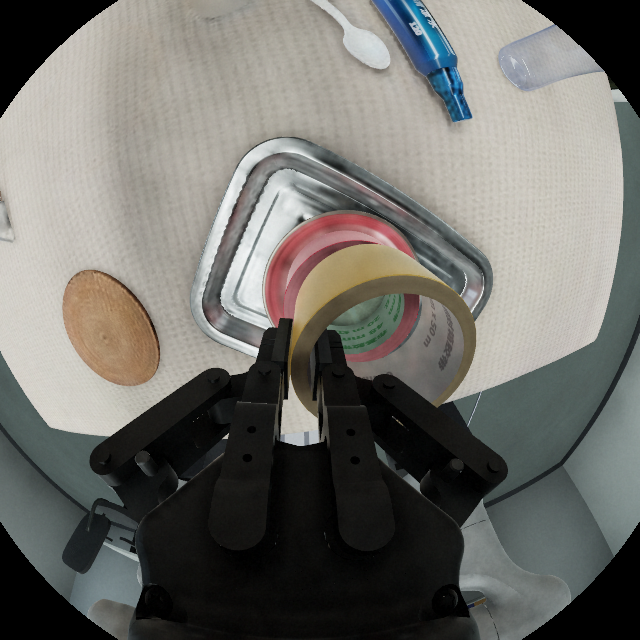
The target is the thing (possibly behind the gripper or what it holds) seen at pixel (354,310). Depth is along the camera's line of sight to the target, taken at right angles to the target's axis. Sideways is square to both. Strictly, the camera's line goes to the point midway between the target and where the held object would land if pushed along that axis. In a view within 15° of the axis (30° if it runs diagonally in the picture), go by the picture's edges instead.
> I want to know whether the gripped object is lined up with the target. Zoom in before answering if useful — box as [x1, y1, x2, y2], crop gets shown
[180, 110, 480, 410]
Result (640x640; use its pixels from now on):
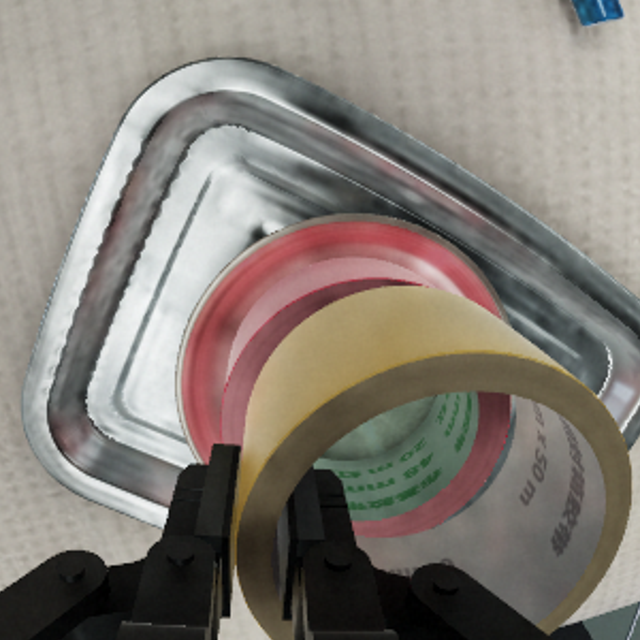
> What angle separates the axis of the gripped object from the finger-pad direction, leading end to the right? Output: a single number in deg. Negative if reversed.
0
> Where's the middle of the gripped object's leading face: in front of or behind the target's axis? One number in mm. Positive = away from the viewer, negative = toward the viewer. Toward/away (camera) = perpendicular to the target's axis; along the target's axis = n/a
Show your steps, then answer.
Leading end at (398, 436), target at (372, 428)
Gap along the axis ≈ 20.4 mm
Pushed straight on, it lands at (384, 409)
Its miss has a component of 11.9 px toward the viewer
Scale that way ≈ 2.67 px/mm
Offset = 11.9 / 2.67 = 4.5 mm
So: -4.5
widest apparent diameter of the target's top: 297 px
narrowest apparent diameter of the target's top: 265 px
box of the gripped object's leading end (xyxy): [245, 285, 537, 554]
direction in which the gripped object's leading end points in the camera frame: [-0.04, -0.47, 0.88]
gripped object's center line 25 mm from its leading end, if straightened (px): (419, 478)
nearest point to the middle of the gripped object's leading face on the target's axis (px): (384, 456)
